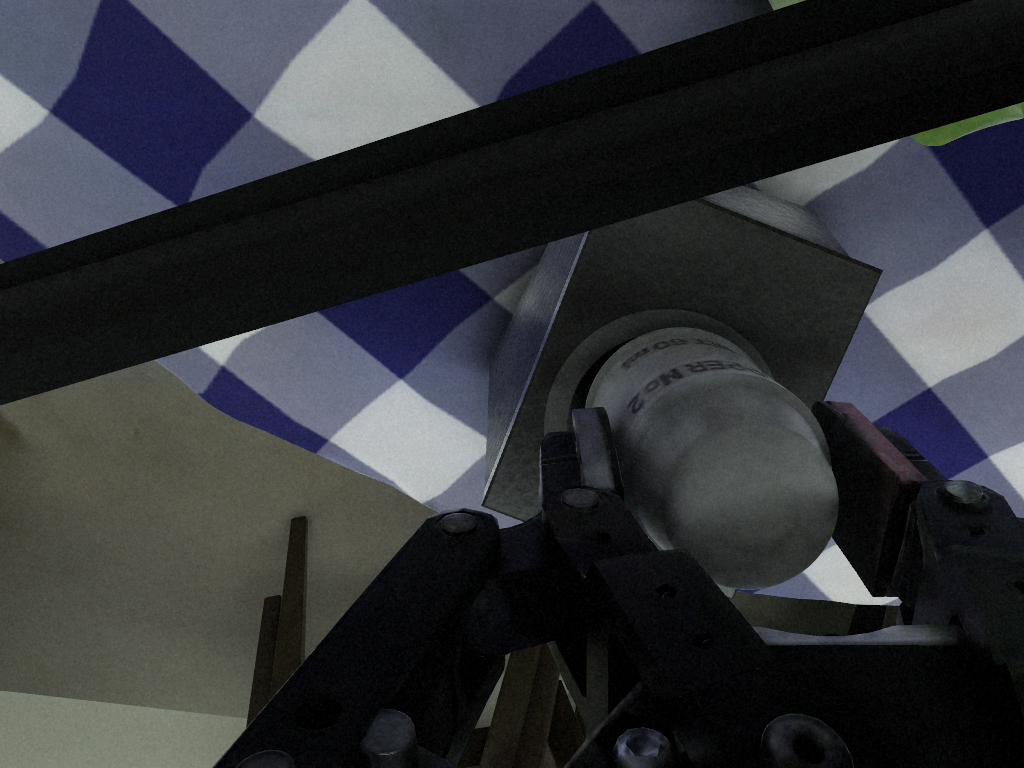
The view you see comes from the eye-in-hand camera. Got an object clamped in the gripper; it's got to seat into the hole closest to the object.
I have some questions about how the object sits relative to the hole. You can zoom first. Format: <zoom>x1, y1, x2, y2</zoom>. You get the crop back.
<zoom>510, 220, 950, 660</zoom>
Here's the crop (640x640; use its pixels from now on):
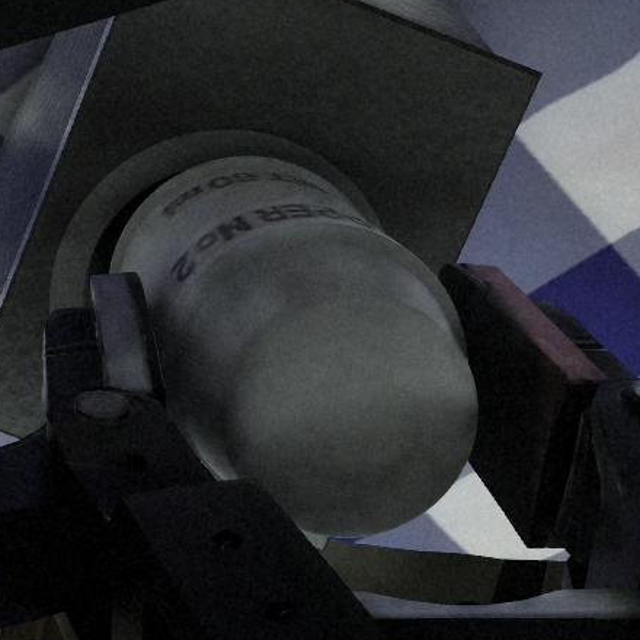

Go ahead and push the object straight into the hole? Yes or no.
No. Shift the object 3 mm left and 2 mm down in the image. Then slide it straight in.
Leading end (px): (242, 290)
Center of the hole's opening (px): (222, 302)
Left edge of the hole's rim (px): (82, 301)
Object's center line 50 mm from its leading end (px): (312, 373)
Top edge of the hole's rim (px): (226, 163)
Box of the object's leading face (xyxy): [107, 156, 378, 420]
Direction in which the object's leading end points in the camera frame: [0.02, -0.17, 0.99]
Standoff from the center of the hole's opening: 1 mm
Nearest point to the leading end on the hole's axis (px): (223, 304)
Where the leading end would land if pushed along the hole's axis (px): (241, 289)
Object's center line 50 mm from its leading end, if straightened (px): (311, 371)
